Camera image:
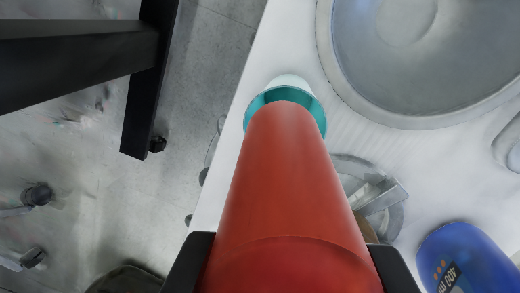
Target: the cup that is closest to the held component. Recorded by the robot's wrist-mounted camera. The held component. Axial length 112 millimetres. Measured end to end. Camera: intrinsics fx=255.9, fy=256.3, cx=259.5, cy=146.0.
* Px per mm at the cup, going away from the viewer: 1.6
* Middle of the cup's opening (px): (284,128)
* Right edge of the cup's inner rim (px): (325,133)
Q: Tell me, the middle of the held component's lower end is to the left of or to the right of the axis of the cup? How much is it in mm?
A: Left, 0.9 mm
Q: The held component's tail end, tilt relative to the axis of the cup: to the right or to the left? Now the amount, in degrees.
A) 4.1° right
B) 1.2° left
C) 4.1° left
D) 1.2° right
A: A
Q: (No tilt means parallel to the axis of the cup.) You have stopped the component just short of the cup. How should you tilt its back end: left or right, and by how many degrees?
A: Left, 4.1°
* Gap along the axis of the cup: 24.2 mm
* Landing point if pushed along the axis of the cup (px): (284,117)
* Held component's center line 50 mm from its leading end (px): (284,197)
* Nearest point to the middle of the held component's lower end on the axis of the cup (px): (282,145)
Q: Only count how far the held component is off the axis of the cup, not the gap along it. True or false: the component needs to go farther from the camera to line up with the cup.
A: True
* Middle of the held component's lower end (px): (281,134)
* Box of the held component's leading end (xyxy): [246, 99, 317, 164]
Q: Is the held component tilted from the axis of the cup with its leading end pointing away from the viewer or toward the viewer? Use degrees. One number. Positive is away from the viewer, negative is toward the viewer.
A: -0.2
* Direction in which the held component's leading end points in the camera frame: [0.06, -0.44, 0.90]
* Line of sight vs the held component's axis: 23.2°
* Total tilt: 4.1°
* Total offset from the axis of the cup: 6.2 mm
